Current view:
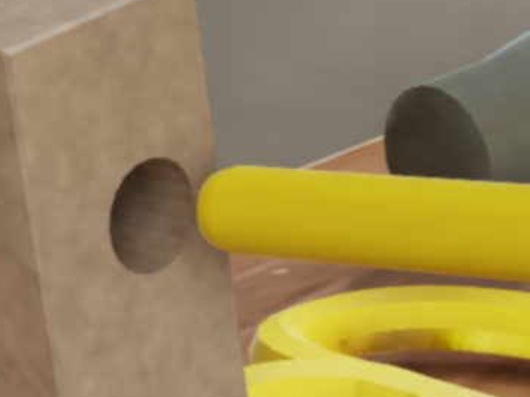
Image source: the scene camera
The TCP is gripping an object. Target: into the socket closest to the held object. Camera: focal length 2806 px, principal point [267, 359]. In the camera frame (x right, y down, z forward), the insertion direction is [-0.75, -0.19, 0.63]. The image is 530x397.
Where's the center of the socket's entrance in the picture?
[152, 216]
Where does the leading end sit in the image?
[214, 208]
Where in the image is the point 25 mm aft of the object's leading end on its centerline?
[436, 226]
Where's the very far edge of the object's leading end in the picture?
[240, 213]
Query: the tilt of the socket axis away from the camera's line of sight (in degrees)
48 deg
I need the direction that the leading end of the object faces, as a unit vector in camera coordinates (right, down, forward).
[-0.76, -0.10, 0.65]
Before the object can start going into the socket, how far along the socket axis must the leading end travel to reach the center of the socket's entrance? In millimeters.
8.0 mm
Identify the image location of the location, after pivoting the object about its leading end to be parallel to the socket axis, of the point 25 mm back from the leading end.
[434, 254]
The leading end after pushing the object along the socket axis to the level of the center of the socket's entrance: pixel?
[150, 194]
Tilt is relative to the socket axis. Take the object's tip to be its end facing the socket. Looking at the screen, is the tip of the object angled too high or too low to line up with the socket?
Too low
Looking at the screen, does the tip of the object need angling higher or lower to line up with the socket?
Higher
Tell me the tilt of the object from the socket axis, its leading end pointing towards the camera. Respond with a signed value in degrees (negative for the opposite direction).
-1
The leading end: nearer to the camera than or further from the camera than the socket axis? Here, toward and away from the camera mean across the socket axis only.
Nearer
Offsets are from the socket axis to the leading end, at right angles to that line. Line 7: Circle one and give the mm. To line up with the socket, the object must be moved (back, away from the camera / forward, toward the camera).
Back, away from the camera, 0.9 mm
